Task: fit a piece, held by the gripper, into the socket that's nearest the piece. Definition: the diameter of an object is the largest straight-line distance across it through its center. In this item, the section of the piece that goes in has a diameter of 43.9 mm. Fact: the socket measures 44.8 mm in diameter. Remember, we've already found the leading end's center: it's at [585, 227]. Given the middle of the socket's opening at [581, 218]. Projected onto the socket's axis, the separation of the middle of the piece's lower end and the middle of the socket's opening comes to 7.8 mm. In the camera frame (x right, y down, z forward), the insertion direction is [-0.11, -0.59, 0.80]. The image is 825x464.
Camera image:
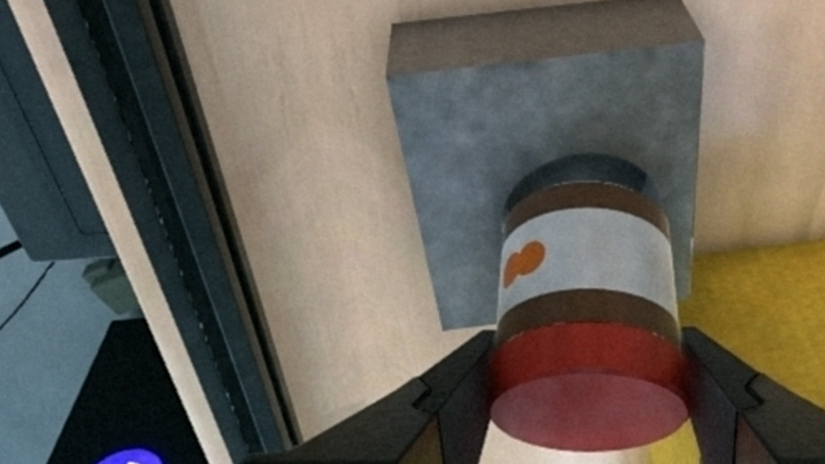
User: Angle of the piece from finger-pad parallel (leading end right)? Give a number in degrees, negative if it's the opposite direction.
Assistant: 0
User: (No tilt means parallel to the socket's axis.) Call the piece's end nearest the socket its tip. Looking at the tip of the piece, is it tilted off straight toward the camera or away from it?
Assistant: Toward
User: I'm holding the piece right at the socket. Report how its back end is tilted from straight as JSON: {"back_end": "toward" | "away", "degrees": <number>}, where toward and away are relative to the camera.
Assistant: {"back_end": "away", "degrees": 12}
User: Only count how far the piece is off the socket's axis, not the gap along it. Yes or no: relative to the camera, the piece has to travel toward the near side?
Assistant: No
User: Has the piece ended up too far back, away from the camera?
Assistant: No
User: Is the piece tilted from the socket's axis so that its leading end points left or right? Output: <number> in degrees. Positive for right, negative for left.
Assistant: +10
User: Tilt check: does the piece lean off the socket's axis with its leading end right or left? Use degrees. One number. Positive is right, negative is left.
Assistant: +10
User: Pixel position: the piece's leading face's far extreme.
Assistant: [597, 270]
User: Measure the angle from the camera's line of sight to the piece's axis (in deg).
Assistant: 54
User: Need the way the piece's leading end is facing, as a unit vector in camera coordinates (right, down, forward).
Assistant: [0.02, -0.76, 0.65]
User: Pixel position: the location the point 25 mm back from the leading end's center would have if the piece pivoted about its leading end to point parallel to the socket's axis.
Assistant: [601, 295]
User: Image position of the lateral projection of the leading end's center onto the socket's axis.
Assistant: [585, 236]
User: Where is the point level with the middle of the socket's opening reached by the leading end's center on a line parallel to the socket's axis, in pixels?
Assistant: [581, 208]
